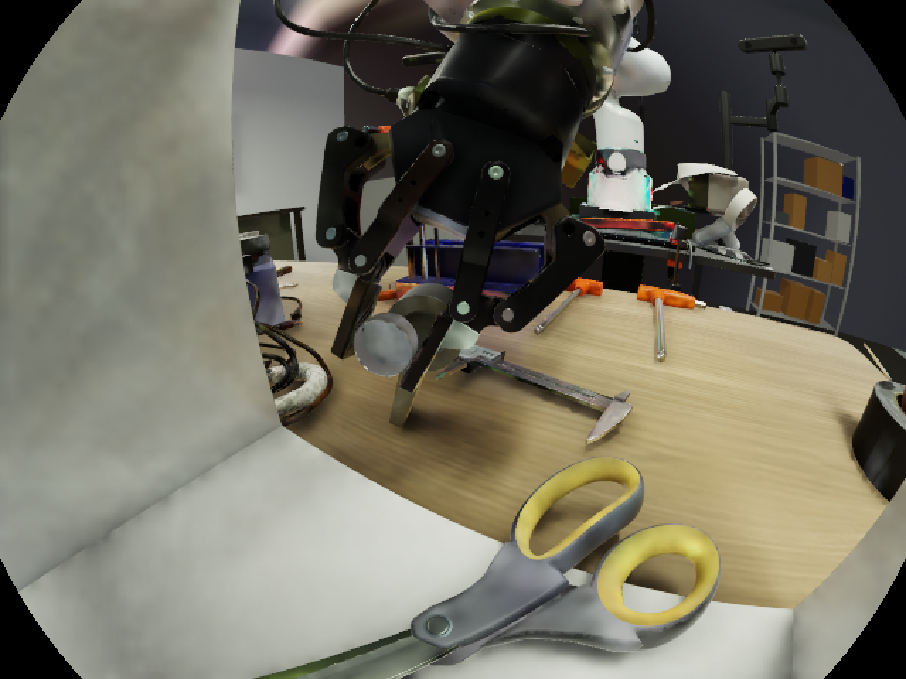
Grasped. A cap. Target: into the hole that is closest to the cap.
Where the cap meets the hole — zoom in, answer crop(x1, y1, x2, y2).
crop(310, 230, 480, 400)
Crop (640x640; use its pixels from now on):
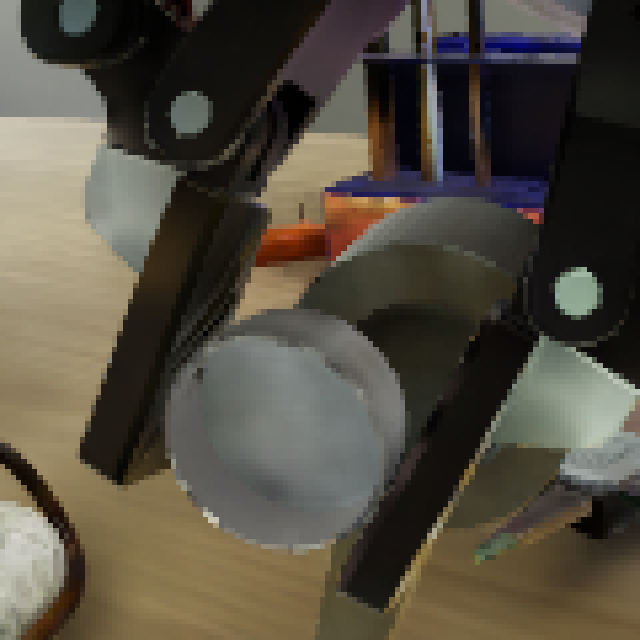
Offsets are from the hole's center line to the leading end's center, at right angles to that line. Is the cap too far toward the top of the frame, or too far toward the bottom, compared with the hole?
Too far toward the top
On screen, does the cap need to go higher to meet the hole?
No
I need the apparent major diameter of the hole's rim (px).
191 px
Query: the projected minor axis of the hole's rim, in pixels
170 px
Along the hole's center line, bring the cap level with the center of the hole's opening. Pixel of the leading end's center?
(378, 320)
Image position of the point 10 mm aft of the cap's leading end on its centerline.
(275, 442)
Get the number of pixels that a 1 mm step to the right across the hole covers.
6.5
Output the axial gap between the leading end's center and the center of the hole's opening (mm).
34.2 mm
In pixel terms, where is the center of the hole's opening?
(422, 394)
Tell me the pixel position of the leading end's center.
(303, 409)
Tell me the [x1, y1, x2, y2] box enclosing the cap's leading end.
[201, 304, 410, 508]
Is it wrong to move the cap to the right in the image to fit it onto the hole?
No
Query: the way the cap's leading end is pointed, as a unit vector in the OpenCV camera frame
[0.16, -0.38, 0.91]
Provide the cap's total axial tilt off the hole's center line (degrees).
0.2°
